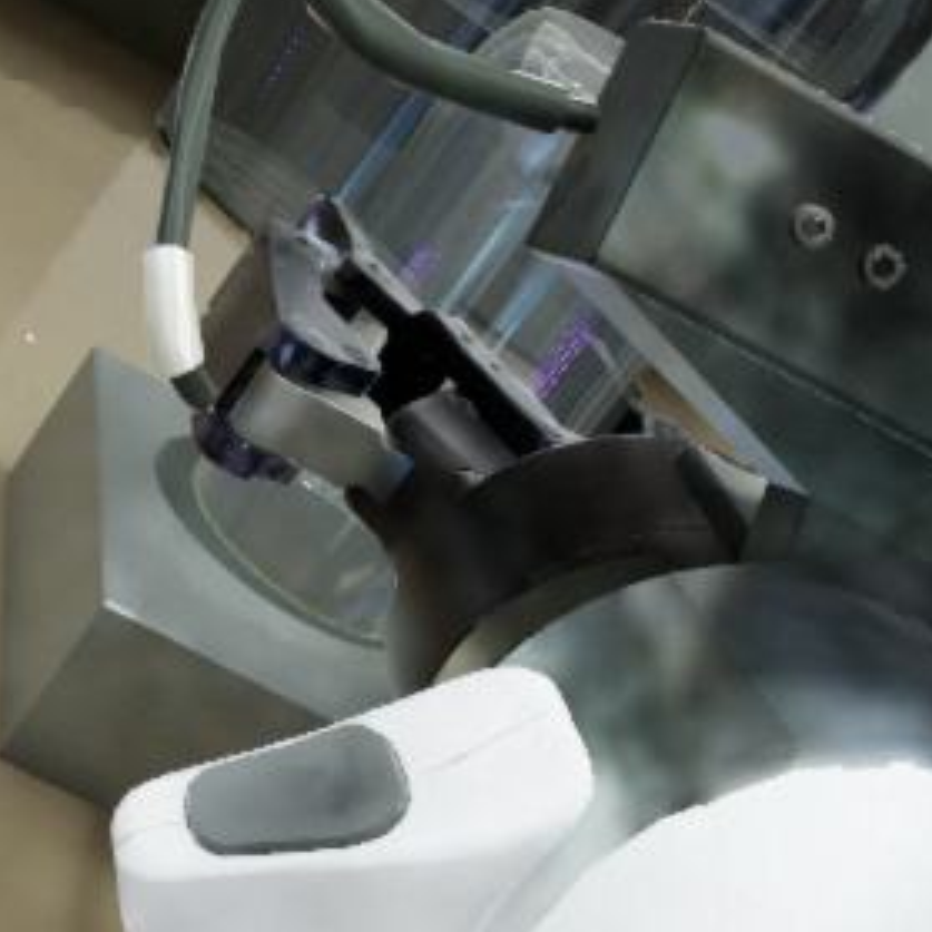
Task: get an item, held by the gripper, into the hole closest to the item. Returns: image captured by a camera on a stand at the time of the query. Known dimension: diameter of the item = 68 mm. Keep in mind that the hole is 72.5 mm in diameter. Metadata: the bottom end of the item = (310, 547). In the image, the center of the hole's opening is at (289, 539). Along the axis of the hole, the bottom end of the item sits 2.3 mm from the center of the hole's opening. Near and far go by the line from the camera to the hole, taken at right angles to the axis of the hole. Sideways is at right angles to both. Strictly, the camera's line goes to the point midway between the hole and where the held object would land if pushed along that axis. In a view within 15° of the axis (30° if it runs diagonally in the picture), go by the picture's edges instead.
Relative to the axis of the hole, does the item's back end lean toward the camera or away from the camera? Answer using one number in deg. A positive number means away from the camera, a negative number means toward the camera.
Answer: -1
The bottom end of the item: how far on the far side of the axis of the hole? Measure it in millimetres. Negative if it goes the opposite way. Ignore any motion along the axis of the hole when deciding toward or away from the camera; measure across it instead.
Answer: -2.6
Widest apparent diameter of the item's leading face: 283 px
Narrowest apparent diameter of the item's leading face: 107 px
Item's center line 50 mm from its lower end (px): (438, 374)
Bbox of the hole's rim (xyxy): [153, 435, 422, 649]
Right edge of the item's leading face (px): (426, 631)
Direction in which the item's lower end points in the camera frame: [-0.50, 0.76, 0.41]
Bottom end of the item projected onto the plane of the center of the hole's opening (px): (304, 555)
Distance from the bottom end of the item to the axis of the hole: 5.5 mm
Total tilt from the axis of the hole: 1°
